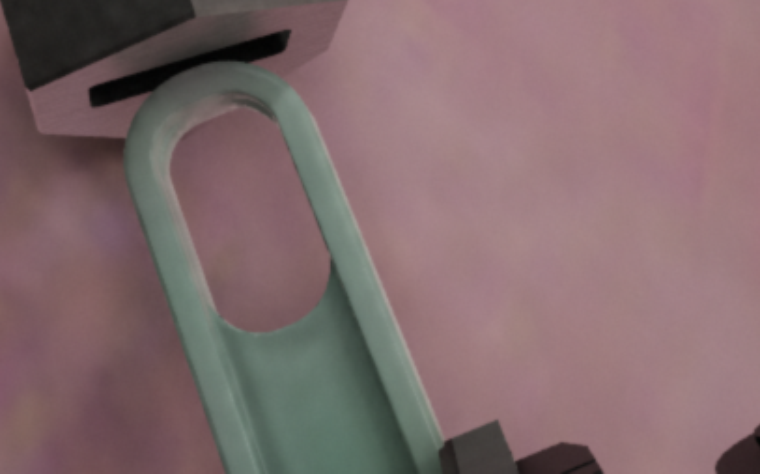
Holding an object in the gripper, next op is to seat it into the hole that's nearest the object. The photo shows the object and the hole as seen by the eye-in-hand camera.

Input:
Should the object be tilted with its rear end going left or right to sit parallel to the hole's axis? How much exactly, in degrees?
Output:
3 degrees left
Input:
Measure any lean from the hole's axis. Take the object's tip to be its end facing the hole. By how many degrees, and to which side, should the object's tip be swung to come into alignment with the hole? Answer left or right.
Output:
3 degrees, right
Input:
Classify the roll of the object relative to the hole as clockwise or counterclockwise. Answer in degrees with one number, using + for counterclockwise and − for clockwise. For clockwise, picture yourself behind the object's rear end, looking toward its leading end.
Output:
13
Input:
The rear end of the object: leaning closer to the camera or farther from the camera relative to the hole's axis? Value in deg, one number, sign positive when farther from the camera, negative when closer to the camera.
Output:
-3
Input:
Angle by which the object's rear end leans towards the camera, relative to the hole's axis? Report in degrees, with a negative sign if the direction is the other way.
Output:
3
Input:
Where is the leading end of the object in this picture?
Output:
(194, 76)
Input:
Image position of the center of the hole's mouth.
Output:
(190, 69)
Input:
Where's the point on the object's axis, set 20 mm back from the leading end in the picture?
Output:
(257, 245)
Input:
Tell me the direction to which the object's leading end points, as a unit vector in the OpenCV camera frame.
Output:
[-0.36, -0.89, 0.28]
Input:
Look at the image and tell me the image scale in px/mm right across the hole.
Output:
9.2
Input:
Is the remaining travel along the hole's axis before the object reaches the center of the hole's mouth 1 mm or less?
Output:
yes
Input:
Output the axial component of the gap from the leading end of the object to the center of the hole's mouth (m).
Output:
0.0008
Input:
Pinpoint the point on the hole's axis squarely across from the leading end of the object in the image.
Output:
(192, 75)
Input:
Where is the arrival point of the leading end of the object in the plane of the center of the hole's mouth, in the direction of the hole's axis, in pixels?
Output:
(192, 70)
